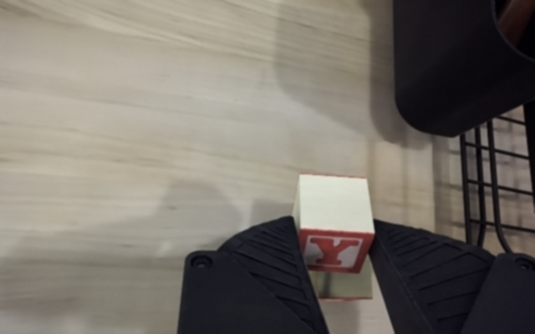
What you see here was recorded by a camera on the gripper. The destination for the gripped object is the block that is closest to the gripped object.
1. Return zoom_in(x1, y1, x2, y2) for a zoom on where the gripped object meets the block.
zoom_in(170, 144, 360, 334)
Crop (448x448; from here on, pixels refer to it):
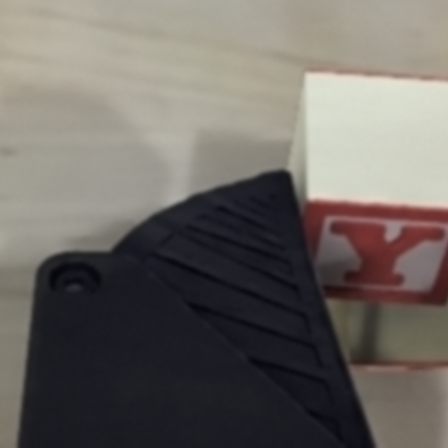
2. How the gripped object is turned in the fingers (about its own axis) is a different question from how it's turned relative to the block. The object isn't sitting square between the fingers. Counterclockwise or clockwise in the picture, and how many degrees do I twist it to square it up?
Counterclockwise, 4.3°
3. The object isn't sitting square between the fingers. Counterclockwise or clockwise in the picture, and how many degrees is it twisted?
Clockwise, 4.3°
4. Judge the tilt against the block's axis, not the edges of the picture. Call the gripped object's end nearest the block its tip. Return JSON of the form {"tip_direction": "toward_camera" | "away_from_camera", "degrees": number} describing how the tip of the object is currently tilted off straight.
{"tip_direction": "away_from_camera", "degrees": 8.7}
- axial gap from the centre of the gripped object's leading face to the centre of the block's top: 0.0130 m
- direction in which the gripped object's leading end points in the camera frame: [-0.07, 0.69, 0.72]
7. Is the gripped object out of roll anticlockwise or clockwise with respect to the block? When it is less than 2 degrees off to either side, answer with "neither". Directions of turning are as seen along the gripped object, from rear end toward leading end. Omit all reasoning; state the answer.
clockwise
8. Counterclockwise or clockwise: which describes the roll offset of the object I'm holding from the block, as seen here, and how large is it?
Clockwise, 8.0°.
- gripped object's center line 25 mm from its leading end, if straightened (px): (429, 213)
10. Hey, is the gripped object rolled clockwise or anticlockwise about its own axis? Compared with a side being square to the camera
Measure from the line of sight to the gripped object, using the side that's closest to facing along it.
anticlockwise
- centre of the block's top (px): (411, 290)
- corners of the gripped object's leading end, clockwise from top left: (287, 166), (431, 176), (446, 306), (287, 296)
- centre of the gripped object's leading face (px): (363, 233)
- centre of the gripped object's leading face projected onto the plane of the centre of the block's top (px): (333, 242)
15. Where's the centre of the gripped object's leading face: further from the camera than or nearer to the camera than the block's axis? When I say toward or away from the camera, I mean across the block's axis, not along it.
nearer
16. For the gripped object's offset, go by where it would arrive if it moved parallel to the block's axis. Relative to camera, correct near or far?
Far
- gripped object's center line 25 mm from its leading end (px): (385, 151)
